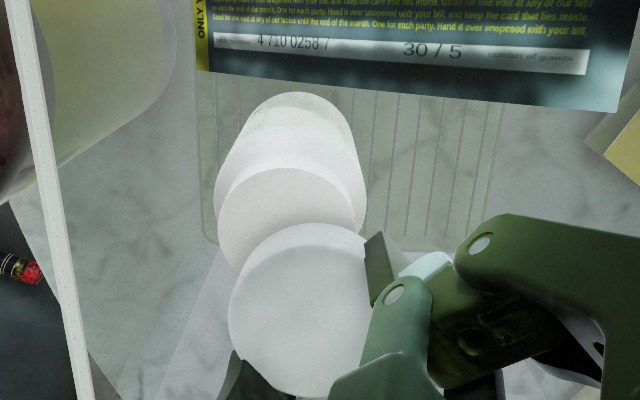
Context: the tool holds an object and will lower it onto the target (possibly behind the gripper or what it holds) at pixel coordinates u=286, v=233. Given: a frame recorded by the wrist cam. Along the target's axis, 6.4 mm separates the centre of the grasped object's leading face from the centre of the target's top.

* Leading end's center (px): (316, 297)
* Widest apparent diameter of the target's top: 138 px
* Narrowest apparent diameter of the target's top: 123 px
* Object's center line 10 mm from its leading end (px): (314, 314)
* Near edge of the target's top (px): (289, 167)
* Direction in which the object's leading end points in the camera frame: [0.03, -0.27, 0.96]
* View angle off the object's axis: 27°
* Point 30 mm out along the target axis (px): (279, 289)
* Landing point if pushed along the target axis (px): (316, 286)
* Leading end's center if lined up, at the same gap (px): (285, 243)
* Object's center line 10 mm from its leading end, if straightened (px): (316, 318)
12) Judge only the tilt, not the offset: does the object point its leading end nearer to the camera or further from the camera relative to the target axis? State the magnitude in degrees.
6° further
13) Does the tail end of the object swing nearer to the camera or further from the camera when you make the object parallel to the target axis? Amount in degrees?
6° further
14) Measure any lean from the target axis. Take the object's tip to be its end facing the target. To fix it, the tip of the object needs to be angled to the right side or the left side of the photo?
It needs to be angled to the left side.
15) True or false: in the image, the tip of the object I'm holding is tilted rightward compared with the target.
True
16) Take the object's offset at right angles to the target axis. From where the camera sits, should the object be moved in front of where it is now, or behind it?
in front
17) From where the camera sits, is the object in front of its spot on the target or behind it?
behind
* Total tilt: 7°
